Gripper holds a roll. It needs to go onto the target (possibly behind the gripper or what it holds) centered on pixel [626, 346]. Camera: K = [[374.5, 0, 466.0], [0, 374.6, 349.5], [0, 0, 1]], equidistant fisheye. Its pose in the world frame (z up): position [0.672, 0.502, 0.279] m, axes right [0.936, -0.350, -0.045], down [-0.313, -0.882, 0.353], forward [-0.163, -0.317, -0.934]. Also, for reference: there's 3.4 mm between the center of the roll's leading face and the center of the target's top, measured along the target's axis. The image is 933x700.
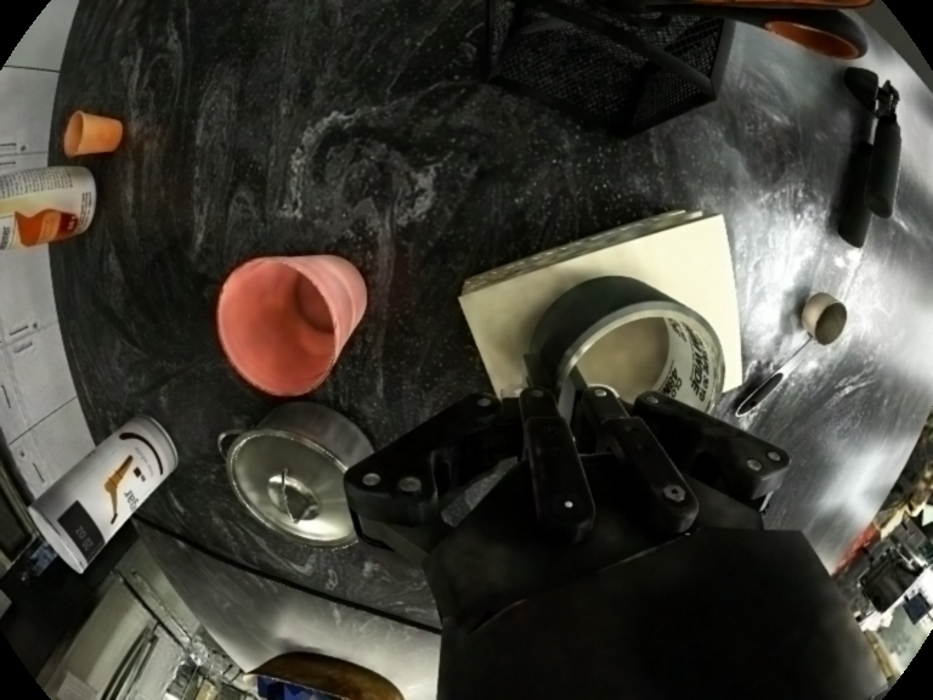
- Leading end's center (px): [607, 354]
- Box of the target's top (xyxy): [457, 212, 743, 465]
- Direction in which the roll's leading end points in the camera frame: [0.03, -0.38, 0.93]
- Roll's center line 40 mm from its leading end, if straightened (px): [633, 387]
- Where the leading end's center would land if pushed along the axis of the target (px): [605, 352]

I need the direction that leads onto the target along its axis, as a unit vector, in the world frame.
[0.00, 0.00, -1.00]

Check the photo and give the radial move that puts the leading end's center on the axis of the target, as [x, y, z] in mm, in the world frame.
[12.6, -0.7, 0.0]

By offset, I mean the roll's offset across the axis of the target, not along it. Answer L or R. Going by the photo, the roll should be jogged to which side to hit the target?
R

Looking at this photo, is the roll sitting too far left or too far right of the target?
It's sitting too far left.

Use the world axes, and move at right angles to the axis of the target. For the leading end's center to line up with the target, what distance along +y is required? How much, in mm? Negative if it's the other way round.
-0.7

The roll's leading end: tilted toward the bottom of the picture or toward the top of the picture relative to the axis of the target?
Up

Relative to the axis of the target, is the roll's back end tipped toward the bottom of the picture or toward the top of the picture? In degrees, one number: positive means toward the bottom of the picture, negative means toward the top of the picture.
2

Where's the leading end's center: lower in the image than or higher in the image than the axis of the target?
Lower

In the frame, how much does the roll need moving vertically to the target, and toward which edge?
3.8 mm, toward the top edge
